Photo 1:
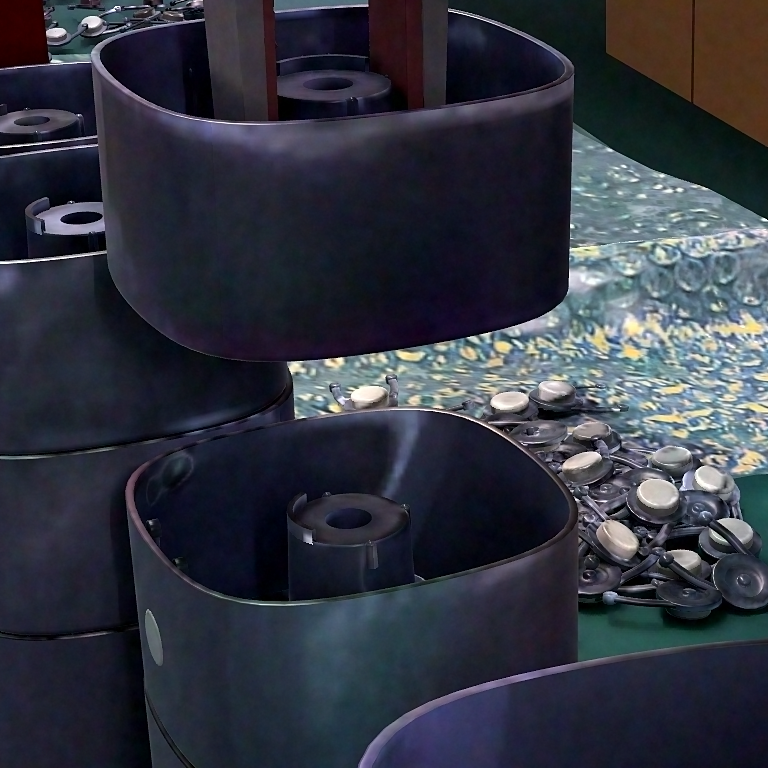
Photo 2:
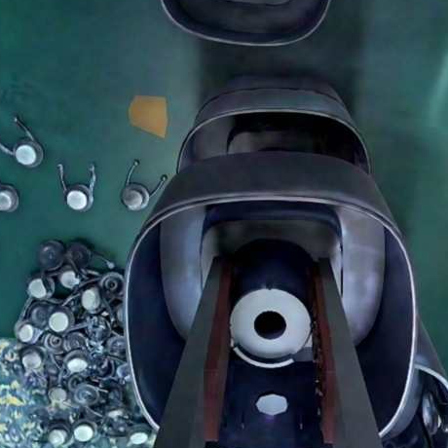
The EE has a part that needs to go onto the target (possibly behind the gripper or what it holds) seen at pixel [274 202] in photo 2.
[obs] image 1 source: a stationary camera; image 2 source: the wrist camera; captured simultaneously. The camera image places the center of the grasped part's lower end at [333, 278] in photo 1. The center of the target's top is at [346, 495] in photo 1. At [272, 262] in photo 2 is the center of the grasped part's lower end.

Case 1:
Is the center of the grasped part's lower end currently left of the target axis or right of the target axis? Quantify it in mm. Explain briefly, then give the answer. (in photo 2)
Leading end at [272, 262], target at [274, 202]
Gap along the axis ≈ 43.7 mm
Pushed straight on, it lands at [271, 212]
Its miss has a component of 3.1 px left
Scale that way ≈ 2.38 px/mm
Offset = 3.1 / 2.38 = 1.3 mm
Answer: 1.3 mm left

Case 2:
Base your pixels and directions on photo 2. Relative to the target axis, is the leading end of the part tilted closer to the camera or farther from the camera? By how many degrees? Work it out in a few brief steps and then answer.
If it were straight, the part would be seen about 28° from end-on
It's seen about 28° from end-on
Its back end leans 28 - 28 = 0°
Answer: 0 deg

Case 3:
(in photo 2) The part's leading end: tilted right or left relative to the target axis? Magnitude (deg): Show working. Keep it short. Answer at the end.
Leading end at [272, 262]
30 mm back along its center line: [270, 310]
If it were straight, that would be at [272, 311]
The difference has a component of 2.0 px left
At about 3.35 px/mm, that's 2.0 / 3.35 = 0.6 mm
Its back end leans asin(0.6 / 30) = 1° that way, so its leading end points right
Answer: 1 deg right

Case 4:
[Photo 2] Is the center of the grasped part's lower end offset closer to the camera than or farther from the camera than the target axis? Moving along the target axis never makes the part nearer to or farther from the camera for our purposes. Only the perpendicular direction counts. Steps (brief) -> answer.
Photo 2: leading end at [272, 262], target at [274, 202]
Photo 1: leading end at [333, 278], target at [346, 495]
Let g be the gap along the axis, d the offset away from photo 2's camera, and s the offset to the right in photo 2
s ≈ -1.3 mm
In photo 2 it looks 20.6 mm out along the axis: 0.38 g + 0.92 d + 0.01 s = 20.6
In photo 1 it looks 41.4 mm out along the axis: 0.9 g + 0.4 d - 0.15 s = 41.4
Solving: g = 43.9 mm, d = 4.3 mm
Answer: Farther
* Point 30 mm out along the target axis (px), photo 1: [339, 353]
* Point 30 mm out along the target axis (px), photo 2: [275, 234]
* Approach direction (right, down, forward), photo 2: [0.01, -0.26, 0.97]
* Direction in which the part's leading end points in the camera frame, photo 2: [0.03, -0.25, 0.97]
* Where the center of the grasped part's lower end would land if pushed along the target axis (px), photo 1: [344, 485]
